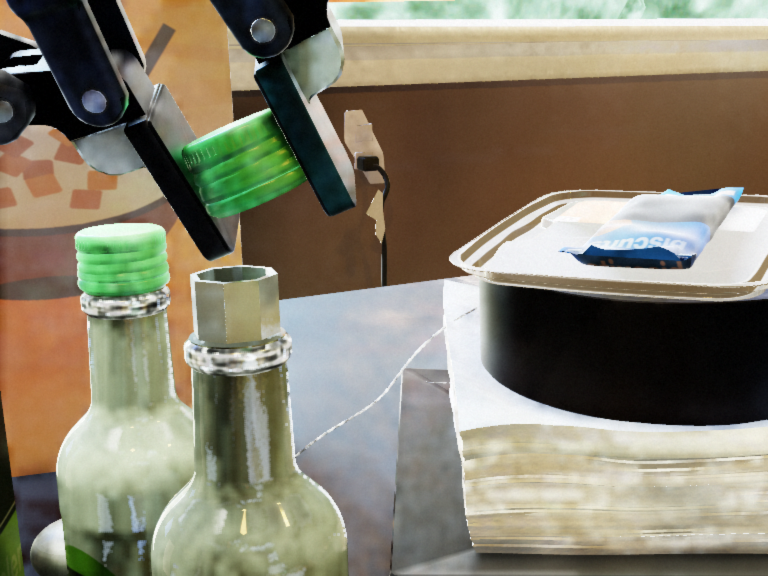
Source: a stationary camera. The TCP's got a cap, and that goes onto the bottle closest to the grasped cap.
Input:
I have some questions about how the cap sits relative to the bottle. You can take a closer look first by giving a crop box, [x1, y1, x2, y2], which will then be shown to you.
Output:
[160, 130, 430, 400]
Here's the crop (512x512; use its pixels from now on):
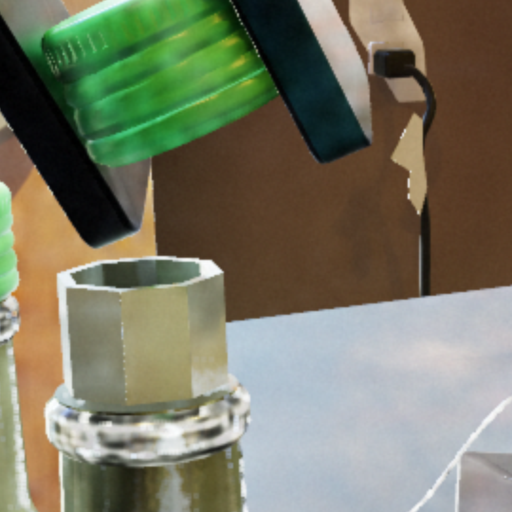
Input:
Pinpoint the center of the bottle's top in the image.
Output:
(139, 273)
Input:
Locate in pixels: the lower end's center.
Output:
(197, 127)
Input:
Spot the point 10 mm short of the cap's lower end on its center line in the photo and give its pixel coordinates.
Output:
(161, 48)
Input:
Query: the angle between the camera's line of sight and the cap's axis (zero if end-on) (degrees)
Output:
84
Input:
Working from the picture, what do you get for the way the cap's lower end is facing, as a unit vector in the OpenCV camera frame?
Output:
[0.39, 0.89, 0.23]
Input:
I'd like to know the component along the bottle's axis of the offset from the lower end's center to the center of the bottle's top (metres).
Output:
0.0185
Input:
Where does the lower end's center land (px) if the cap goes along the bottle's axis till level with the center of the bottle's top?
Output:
(205, 280)
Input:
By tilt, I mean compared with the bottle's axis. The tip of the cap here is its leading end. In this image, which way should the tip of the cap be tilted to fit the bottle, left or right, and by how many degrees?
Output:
Left, 21 degrees
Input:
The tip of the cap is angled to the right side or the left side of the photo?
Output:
It is angled to the right side.
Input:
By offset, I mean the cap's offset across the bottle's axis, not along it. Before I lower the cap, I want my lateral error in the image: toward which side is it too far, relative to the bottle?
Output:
The right.
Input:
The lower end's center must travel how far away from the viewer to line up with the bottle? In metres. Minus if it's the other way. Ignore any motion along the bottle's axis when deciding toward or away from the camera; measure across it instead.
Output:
0.0065
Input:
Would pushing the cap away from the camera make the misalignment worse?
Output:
No
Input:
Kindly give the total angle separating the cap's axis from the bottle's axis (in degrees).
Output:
22
